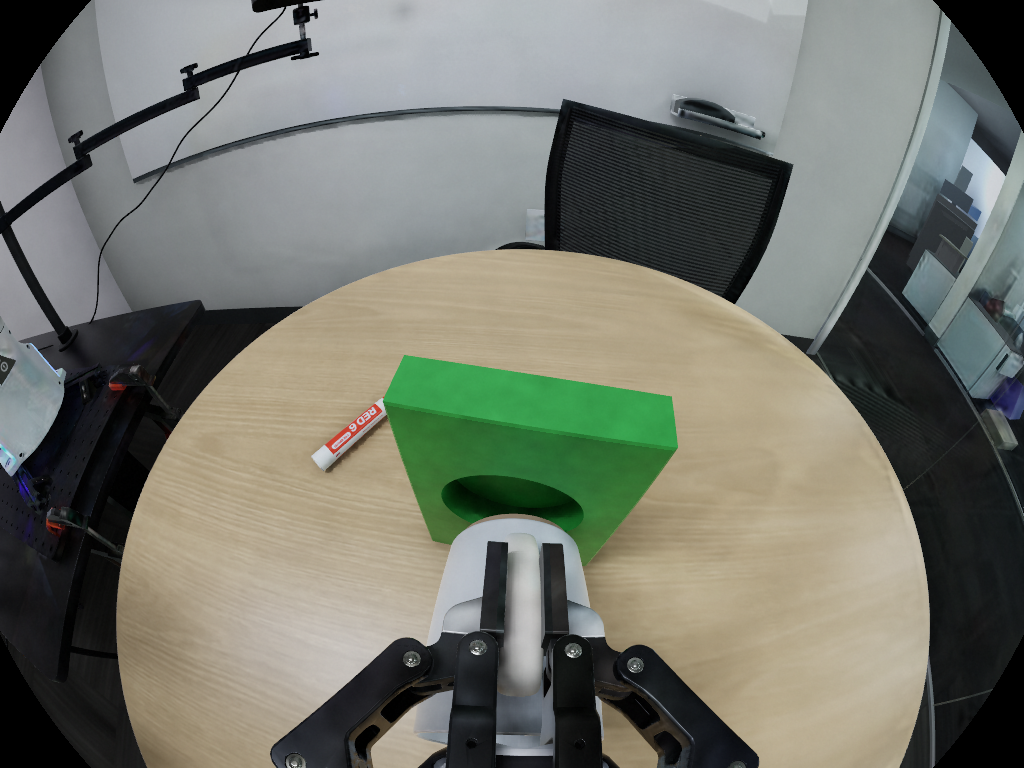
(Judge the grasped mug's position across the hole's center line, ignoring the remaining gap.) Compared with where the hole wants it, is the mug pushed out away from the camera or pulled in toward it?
Pushed out

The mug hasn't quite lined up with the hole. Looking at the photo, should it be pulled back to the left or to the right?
It should be pulled back to the left.

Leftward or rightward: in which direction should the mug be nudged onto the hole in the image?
Leftward

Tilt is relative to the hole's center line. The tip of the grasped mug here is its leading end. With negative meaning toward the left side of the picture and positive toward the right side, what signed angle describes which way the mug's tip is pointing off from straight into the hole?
-6°

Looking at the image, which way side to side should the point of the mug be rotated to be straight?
Right

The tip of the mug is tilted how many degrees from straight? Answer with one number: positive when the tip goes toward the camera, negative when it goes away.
-17°

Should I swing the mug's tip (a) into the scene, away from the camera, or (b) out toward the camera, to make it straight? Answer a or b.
b

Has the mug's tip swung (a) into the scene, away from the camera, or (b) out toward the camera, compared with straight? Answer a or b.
a
